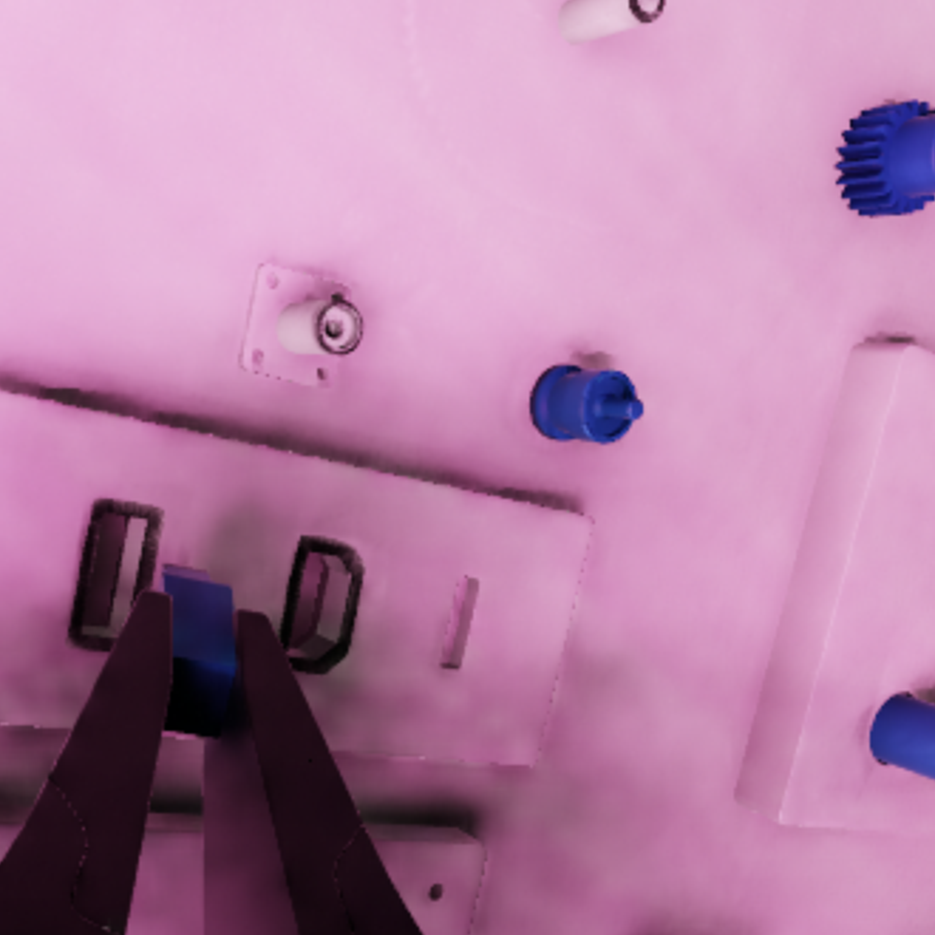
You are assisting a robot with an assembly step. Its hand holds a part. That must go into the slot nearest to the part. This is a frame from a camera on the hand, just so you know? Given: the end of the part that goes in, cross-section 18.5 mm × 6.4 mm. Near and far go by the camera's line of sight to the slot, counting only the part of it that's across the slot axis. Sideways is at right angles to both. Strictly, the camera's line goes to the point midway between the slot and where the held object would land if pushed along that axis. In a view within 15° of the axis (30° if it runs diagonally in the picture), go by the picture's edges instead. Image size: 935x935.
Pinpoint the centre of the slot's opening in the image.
(114,577)

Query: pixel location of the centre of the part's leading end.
(170,627)

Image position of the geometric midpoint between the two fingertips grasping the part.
(189,622)

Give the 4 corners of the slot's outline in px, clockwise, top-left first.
(102,511), (149,519), (126,640), (79,635)

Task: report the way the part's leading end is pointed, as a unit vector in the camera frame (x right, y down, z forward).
[-0.22, -0.32, 0.92]

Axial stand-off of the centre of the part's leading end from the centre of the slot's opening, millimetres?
20 mm

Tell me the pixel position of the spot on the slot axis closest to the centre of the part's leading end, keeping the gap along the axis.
(159,603)

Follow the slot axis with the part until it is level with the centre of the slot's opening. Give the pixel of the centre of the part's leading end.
(125,599)

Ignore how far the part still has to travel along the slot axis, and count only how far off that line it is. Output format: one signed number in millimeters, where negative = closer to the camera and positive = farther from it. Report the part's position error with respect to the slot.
4

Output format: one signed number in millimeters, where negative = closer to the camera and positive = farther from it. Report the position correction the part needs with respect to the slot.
-4

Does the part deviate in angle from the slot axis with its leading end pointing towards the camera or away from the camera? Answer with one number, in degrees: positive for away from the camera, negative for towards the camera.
9

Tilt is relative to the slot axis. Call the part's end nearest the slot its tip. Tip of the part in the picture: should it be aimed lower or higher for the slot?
lower
